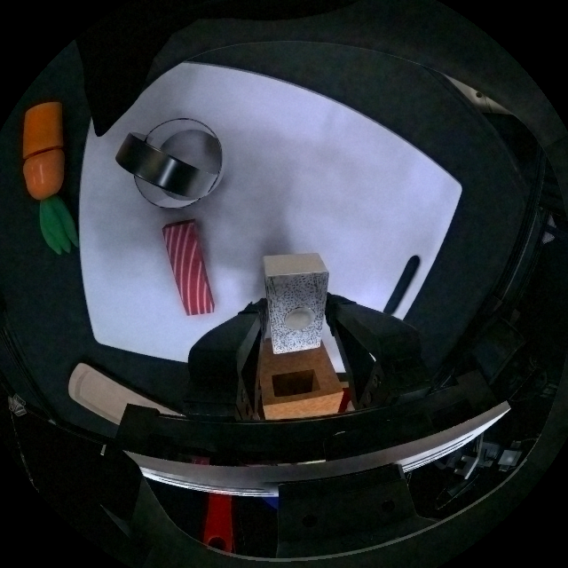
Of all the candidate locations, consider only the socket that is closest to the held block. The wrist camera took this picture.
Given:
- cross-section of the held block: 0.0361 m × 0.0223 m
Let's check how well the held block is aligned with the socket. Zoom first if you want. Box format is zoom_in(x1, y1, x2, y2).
zoom_in(170, 190, 440, 460)
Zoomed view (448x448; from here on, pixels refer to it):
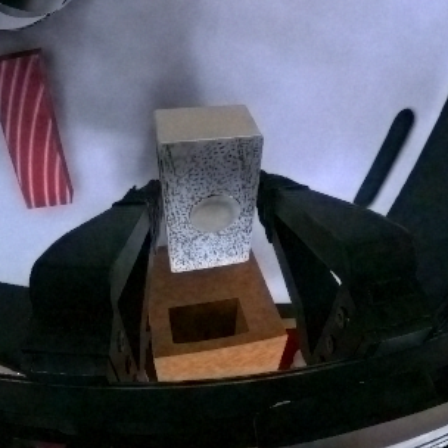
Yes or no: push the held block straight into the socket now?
No. Tilt the held block's rear end 9 deg away from the camera, pivoting on its leading end. Shift the held block 0.6 mm right and 19.9 mm towards the camera. Then push it straight in.
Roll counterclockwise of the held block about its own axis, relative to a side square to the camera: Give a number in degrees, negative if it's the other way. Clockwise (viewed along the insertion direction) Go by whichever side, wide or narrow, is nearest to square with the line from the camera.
+10
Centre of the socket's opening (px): [207, 320]
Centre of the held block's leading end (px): [206, 249]
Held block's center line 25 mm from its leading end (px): [206, 214]
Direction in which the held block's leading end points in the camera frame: [0.03, 0.79, 0.62]
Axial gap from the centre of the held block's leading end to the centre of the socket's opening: 30.6 mm
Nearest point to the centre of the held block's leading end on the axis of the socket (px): [207, 280]
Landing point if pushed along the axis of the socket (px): [206, 290]
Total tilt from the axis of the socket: 9 deg
